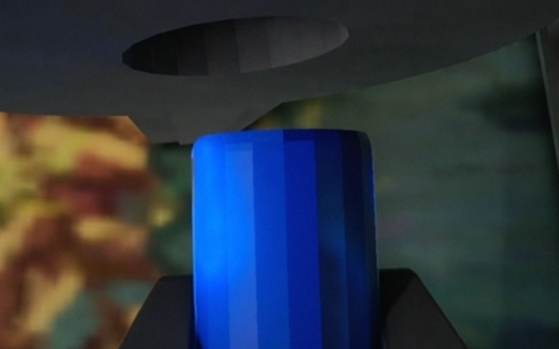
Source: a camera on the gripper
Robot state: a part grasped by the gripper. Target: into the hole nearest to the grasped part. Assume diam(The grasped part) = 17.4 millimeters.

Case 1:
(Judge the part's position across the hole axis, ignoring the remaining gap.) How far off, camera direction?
2 mm too far from the camera.
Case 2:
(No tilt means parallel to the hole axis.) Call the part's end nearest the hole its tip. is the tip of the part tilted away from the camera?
no
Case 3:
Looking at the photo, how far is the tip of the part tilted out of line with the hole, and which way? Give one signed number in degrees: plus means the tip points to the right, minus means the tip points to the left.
5°
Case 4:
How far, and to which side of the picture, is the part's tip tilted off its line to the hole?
5° to the right
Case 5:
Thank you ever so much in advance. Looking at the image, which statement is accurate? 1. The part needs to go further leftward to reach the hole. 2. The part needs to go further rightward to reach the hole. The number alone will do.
1
